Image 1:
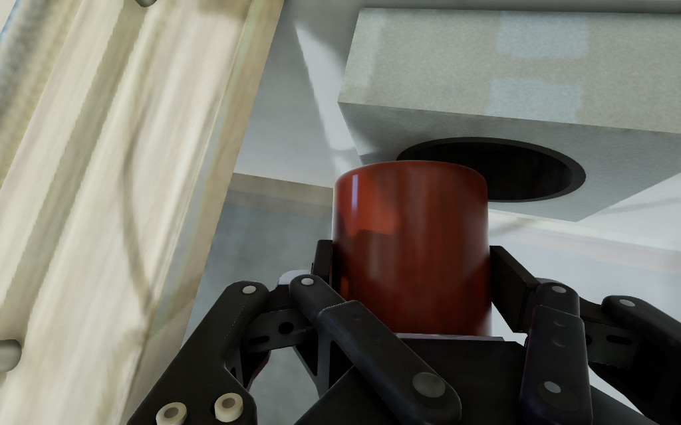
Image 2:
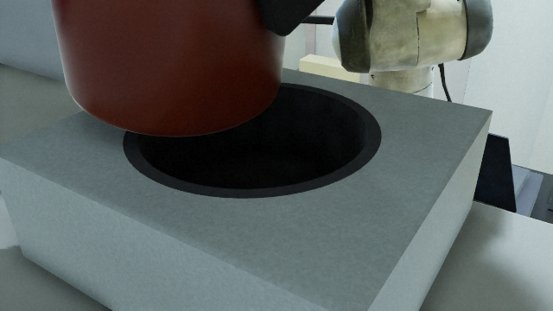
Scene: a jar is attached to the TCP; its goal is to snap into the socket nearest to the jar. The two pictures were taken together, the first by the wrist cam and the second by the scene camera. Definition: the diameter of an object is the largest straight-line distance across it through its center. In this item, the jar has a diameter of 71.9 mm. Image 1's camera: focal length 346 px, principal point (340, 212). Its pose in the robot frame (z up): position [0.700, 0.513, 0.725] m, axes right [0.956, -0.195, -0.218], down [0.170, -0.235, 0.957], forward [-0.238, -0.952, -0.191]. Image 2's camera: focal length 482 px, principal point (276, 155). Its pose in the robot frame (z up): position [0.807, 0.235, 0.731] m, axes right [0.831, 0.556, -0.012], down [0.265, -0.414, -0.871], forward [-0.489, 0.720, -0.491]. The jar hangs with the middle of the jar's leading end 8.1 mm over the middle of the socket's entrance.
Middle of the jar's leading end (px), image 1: (407, 180)
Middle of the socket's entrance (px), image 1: (480, 176)
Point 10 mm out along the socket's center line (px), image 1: (477, 196)
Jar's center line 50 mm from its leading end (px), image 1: (406, 284)
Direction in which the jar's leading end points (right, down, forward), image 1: [0.04, -0.98, 0.17]
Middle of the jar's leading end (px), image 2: (177, 82)
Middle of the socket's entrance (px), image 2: (253, 126)
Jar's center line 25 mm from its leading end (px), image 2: (175, 13)
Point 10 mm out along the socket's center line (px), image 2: (252, 98)
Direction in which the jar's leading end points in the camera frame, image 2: [-0.10, 0.78, 0.61]
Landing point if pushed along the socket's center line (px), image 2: (180, 103)
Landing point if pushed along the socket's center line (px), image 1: (410, 165)
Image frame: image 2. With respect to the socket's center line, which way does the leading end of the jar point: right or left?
Left
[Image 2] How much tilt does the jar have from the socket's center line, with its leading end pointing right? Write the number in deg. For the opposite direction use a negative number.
-5
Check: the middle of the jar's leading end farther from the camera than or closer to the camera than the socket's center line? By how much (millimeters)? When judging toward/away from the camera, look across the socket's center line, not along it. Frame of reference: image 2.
Farther, 23 mm
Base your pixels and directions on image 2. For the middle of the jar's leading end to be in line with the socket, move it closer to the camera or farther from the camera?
Closer
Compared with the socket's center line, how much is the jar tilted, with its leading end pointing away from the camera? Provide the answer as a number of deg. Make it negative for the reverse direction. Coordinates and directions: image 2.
9
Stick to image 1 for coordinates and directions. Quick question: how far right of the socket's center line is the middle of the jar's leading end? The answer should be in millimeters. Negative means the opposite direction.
-33
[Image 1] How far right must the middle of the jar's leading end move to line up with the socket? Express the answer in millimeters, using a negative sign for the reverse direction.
33
